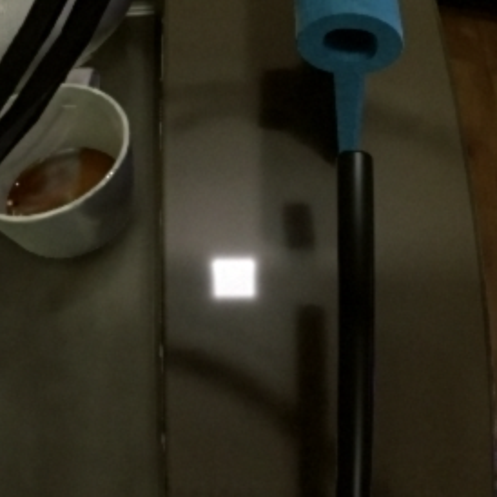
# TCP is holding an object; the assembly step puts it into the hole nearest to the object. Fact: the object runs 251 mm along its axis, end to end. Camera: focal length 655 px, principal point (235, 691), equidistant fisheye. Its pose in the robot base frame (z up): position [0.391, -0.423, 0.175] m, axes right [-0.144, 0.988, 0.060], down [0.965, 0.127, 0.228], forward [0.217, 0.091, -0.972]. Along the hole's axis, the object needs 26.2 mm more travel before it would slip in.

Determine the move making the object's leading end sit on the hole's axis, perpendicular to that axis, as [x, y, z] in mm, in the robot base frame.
[0.2, -1.7, 9.6]

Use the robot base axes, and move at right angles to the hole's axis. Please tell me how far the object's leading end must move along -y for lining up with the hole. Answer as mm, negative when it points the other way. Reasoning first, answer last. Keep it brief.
Move right ≈ 0.7 mm, along [-0.13, 0.96, 0.25]
Move to the far side ≈ -9.7 mm, along [-0.03, 0.24, -0.97]
y: 0.7 × 0.96 + -9.7 × 0.24 = -1.7 mm
Final answer: 1.7

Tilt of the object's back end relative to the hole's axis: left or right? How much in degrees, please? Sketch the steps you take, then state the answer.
Leading end at (354, 154)
50 mm back along its center line: (356, 367)
If it were straight, that would be at (360, 360)
The difference has a component of 4.8 px left
At about 4.94 px/mm, that's 4.8 / 4.94 = 1.0 mm
Its back end leans asin(1.0 / 50) = 1° that way, so its leading end points right
Final answer: 1° left

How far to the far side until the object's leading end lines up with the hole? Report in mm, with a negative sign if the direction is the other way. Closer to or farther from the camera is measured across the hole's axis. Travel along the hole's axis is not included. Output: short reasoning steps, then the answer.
Leading end at (354, 154), hole at (350, 45)
Gap along the axis ≈ 26.2 mm
Pushed straight in, it lands at (348, 70)
Its miss has a component of 25.5 px to the far side
Scale that way ≈ 2.63 px/mm
Offset = 25.5 / 2.63 = 9.7 mm
Final answer: -9.7

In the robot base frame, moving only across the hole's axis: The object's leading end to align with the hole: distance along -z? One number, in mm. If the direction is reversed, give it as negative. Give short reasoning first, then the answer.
Move right ≈ 0.7 mm, along [-0.13, 0.96, 0.25]
Move to the far side ≈ -9.7 mm, along [-0.03, 0.24, -0.97]
z: 0.7 × 0.25 + -9.7 × -0.97 = 9.6 mm
Final answer: -9.6

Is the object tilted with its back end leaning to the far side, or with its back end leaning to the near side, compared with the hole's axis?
far side

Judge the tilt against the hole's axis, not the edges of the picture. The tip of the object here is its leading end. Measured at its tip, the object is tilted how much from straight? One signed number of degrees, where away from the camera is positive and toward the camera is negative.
-8°

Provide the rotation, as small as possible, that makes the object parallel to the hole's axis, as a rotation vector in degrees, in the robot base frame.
[1, -8, -1]
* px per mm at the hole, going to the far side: 2.7
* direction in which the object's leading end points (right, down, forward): [0.00, -0.93, -0.36]
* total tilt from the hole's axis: 8°
